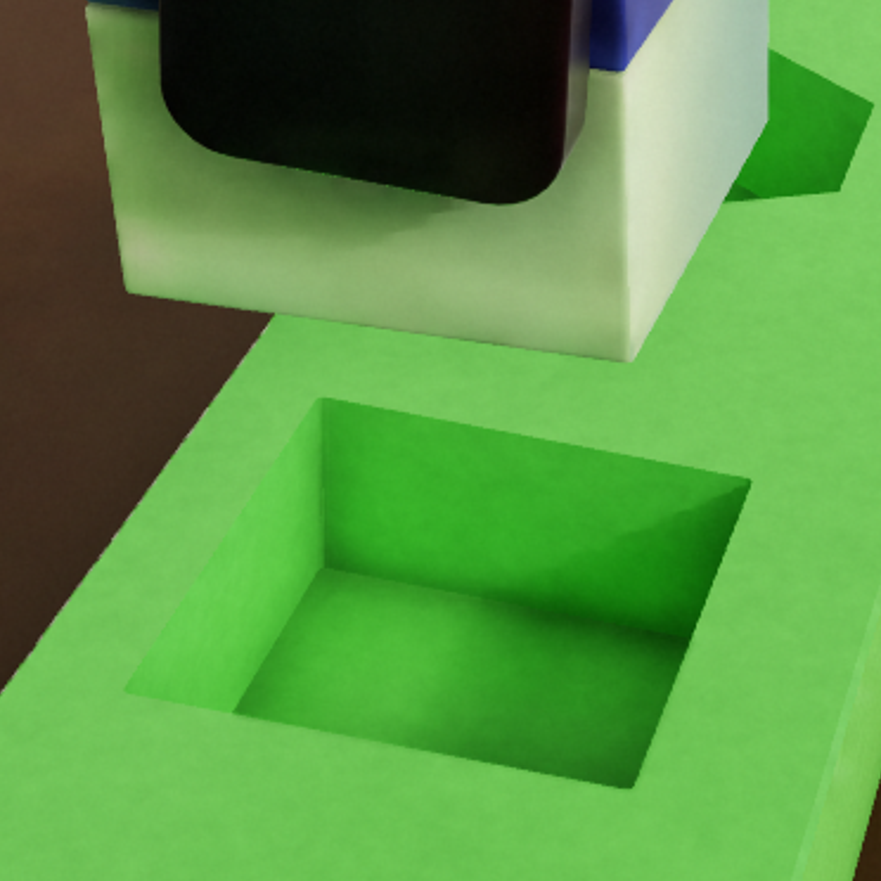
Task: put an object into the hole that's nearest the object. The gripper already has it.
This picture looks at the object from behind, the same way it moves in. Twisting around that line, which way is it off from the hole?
Clockwise.
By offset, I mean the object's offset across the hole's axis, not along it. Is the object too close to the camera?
Yes.
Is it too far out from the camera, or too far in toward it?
Too far in toward the camera, 0.7 mm.
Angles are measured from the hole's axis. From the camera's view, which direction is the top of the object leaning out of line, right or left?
Left
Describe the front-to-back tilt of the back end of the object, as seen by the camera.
Leaning away from the camera
